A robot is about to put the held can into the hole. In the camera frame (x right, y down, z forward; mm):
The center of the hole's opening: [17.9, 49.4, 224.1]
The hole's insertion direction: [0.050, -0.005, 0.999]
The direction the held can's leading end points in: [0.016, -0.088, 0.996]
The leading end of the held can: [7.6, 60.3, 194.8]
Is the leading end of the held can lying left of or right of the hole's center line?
Left
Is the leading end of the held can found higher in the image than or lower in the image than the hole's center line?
Lower
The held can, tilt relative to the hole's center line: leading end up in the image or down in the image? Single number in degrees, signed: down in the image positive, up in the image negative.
-5
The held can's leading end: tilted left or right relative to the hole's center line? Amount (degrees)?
Left, 2°
